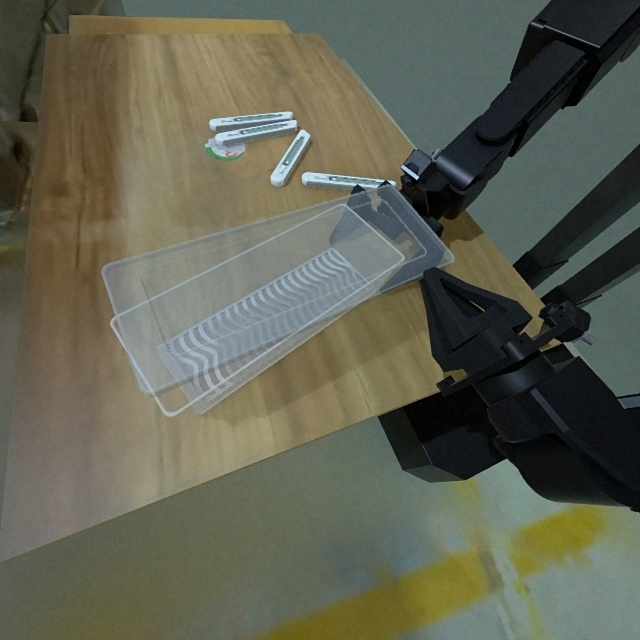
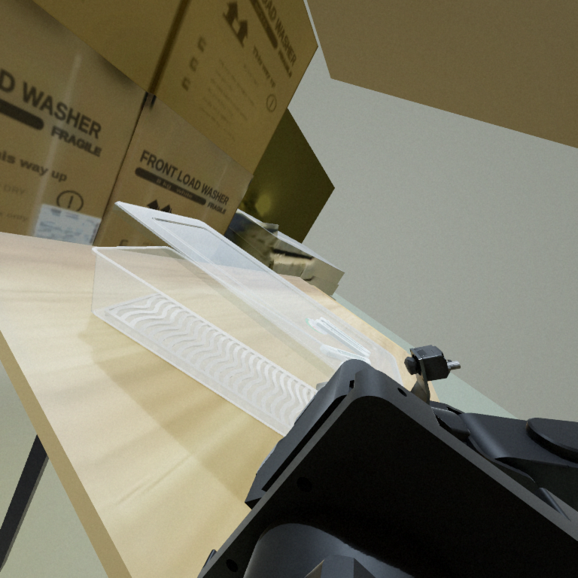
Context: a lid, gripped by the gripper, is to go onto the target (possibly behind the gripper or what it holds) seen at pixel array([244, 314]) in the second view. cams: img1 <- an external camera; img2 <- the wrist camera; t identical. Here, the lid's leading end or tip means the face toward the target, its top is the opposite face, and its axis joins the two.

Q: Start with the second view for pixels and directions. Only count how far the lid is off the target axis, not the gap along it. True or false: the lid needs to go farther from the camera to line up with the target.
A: True
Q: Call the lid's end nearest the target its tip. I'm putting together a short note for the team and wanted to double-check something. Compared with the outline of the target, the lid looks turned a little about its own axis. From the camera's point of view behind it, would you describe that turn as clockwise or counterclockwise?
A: Clockwise
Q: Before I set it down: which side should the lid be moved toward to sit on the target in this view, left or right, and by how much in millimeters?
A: Left, 8.1 millimeters
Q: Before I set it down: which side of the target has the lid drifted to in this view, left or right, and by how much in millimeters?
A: Right, 8.1 millimeters
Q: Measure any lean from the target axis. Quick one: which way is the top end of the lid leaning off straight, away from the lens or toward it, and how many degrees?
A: Toward the lens, 3°
